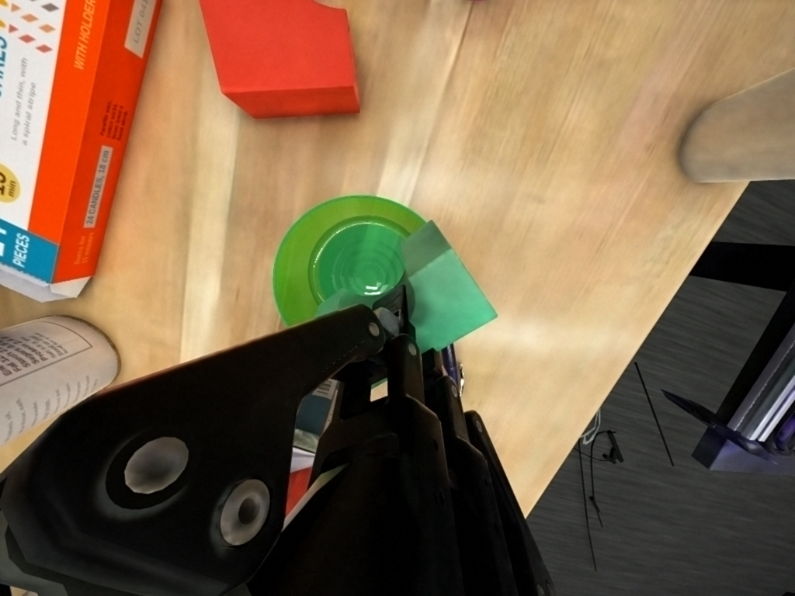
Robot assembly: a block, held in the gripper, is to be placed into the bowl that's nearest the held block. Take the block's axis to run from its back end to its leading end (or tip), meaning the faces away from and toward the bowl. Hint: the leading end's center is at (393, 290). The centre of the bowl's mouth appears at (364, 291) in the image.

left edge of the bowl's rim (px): (275, 292)
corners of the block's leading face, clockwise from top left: (318, 305), (431, 218), (470, 274), (364, 343)
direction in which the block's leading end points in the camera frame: [-0.07, -0.54, 0.84]
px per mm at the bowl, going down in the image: 1.4
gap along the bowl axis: 31.9 mm
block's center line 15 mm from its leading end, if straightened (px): (393, 298)
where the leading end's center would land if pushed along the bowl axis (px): (391, 277)
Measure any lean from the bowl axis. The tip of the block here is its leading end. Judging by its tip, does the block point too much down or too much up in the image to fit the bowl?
up
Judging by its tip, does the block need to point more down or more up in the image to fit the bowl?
down
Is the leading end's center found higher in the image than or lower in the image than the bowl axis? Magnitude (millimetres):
9.3 mm higher
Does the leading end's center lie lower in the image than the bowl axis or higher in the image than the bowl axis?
higher
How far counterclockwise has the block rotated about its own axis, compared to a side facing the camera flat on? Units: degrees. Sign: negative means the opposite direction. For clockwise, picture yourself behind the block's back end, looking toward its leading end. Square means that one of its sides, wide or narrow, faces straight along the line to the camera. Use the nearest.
33
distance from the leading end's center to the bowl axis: 20.3 mm
